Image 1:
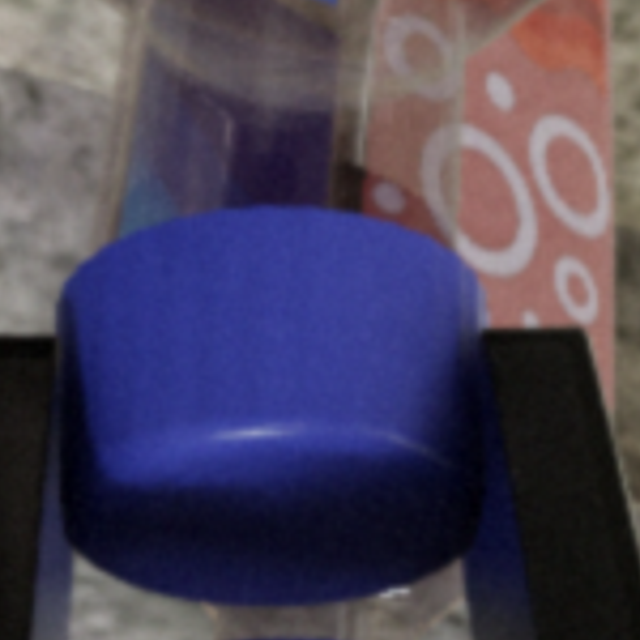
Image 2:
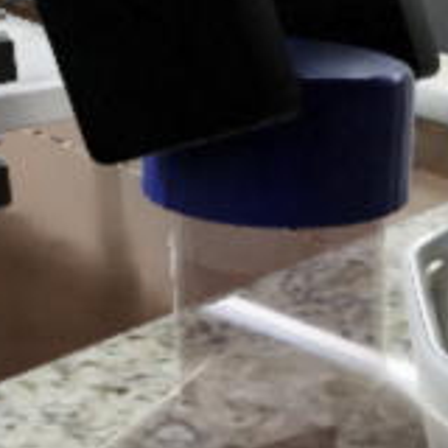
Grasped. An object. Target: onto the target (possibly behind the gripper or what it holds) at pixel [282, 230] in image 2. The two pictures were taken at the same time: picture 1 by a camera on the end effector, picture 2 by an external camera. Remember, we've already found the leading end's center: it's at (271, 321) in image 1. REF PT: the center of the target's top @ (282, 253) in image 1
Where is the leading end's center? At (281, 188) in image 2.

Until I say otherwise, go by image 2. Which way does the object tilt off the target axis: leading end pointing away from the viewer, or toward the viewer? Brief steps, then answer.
Leading end at (281, 188)
10 mm back along its center line: (285, 110)
If it were straight, that would be at (278, 111)
The difference has a component of 1.9 px away from the viewer
At about 2.46 px/mm, that's 1.9 / 2.46 = 0.8 mm
Its rear end leans asin(0.8 / 10) = 5° that way, so its leading end points toward the viewer
=> Toward
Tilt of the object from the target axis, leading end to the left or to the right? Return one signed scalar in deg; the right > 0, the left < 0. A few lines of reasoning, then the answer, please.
Leading end at (281, 188)
10 mm back along its center line: (285, 110)
If it were straight, that would be at (278, 111)
The difference has a component of 6.4 px to the right
At about 8.8 px/mm, that's 6.4 / 8.8 = 0.7 mm
Its rear end leans asin(0.7 / 10) = 4° that way, so its leading end points to the left
=> -4
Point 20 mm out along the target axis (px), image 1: (256, 498)
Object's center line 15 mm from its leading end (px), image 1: (274, 511)
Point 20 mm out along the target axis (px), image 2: (278, 76)
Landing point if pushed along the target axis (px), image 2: (282, 231)
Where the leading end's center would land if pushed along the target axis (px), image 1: (278, 254)
